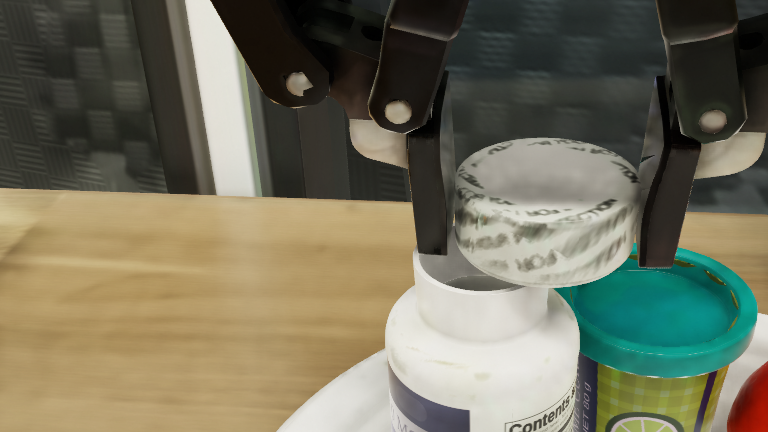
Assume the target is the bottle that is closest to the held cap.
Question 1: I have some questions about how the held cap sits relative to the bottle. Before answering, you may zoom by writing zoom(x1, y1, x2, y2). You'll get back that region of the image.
zoom(380, 52, 760, 432)
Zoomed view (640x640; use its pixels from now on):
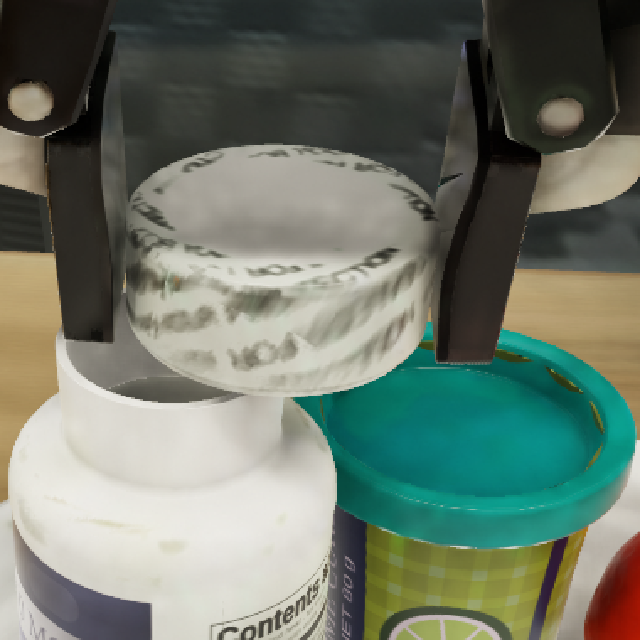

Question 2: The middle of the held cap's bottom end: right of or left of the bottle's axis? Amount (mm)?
right, 13.3 mm

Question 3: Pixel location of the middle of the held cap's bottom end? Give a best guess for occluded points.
[272, 319]

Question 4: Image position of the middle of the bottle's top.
[171, 340]

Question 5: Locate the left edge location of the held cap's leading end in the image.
[127, 314]

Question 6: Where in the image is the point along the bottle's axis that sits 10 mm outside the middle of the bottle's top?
[171, 276]

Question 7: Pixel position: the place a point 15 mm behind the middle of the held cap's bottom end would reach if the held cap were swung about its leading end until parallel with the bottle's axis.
[276, 219]

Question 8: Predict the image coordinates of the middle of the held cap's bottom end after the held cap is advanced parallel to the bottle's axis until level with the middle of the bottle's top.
[272, 336]

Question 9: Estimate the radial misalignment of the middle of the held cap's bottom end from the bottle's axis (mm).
13.5 mm
